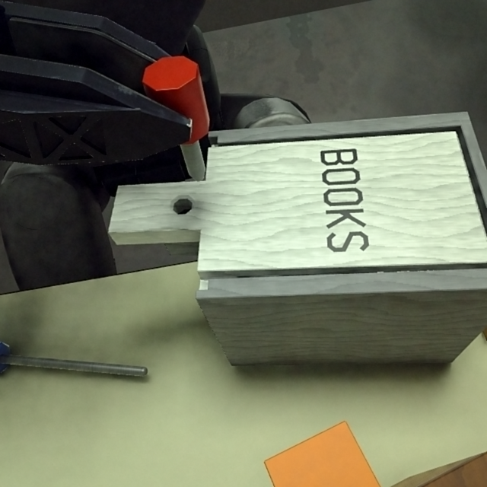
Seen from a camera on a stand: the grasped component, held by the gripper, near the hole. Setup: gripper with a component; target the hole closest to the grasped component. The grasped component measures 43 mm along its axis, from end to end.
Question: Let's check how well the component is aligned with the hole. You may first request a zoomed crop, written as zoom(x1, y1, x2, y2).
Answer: zoom(140, 120, 250, 230)
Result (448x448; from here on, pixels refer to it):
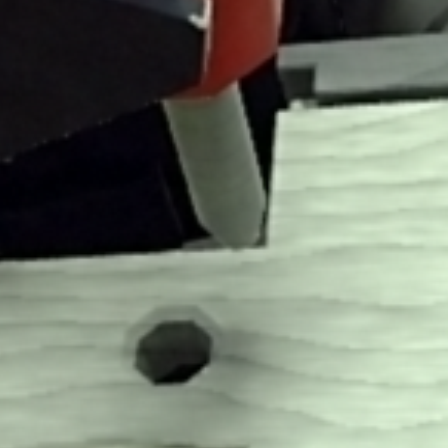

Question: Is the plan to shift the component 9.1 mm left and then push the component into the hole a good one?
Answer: Not yet. Tilt the component's tail end 2 degrees left and 3 degrees toward the camera, pivoting on its leading end. Then make that move, and push it straight in.
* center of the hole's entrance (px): [170, 346]
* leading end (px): [240, 239]
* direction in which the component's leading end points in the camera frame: [0.11, 0.56, 0.82]
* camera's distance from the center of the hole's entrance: 16.9 cm
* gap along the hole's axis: 10.7 mm
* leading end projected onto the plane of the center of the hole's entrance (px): [264, 313]
